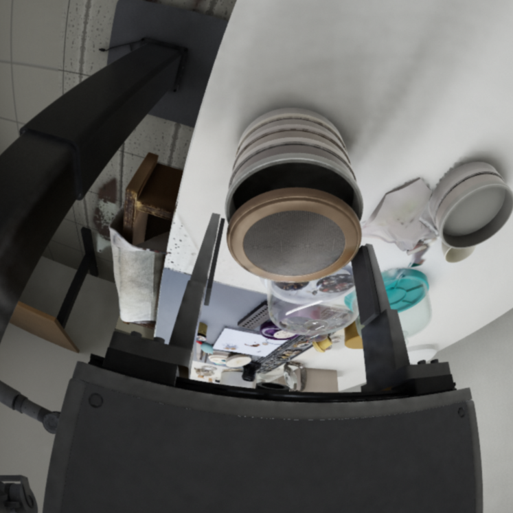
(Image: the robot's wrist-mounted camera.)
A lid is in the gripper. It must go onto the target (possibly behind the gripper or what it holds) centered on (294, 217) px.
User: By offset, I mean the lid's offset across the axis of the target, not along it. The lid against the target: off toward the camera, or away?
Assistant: away
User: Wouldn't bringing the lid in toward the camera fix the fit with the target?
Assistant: Yes
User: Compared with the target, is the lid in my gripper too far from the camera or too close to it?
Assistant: It's too far from the camera.
